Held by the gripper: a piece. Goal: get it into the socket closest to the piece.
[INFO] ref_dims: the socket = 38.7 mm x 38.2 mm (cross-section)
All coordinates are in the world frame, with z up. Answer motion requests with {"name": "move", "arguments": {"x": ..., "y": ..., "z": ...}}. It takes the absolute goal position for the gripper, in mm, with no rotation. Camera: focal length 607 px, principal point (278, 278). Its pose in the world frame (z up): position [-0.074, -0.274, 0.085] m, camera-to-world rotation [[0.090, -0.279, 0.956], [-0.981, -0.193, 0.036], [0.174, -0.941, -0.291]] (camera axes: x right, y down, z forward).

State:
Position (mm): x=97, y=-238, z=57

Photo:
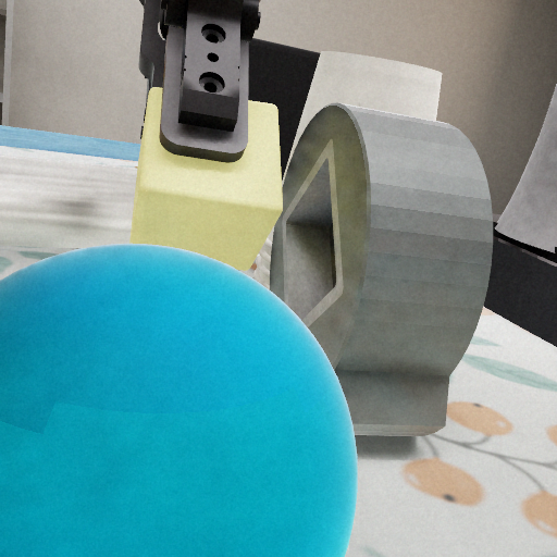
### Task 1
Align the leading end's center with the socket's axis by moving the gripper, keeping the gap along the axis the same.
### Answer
{"name": "move", "arguments": {"x": 87, "y": -242, "z": 44}}
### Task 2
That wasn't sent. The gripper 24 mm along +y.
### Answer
{"name": "move", "arguments": {"x": 97, "y": -214, "z": 57}}
